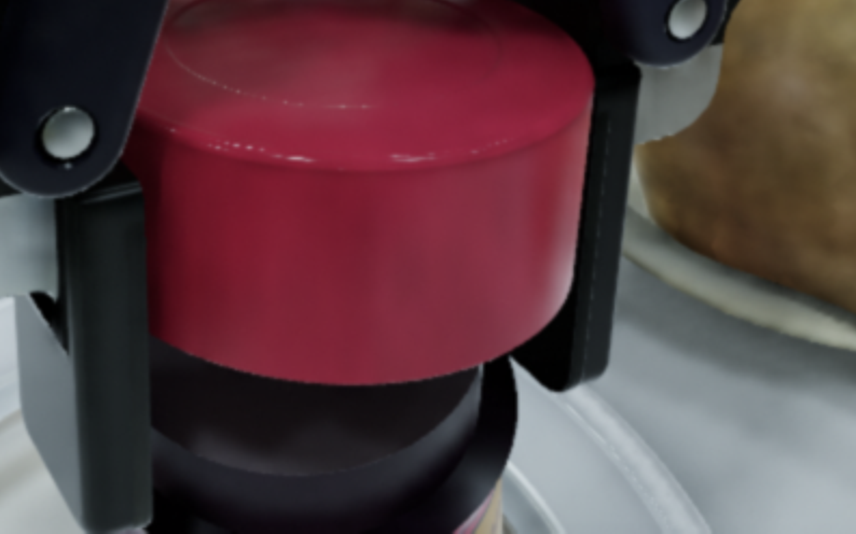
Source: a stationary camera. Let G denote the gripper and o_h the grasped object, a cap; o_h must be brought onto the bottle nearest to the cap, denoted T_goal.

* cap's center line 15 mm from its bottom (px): [326, 104]
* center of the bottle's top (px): [289, 309]
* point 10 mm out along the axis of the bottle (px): [287, 244]
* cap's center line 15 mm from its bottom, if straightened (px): [319, 123]
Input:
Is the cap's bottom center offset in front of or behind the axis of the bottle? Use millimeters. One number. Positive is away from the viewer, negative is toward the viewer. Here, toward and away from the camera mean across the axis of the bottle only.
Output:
-1
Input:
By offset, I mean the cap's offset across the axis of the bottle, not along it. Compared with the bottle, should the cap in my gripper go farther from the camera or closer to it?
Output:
It should go farther from the camera.
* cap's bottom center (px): [320, 235]
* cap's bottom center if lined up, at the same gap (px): [286, 226]
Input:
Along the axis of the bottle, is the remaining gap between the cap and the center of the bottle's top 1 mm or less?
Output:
no
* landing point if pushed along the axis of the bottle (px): [321, 318]
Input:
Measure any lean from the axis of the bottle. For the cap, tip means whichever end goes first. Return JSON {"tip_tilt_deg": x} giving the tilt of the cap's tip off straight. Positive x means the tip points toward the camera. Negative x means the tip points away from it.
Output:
{"tip_tilt_deg": 14}
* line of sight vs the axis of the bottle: 42 degrees
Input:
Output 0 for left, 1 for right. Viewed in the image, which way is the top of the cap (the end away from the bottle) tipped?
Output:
1
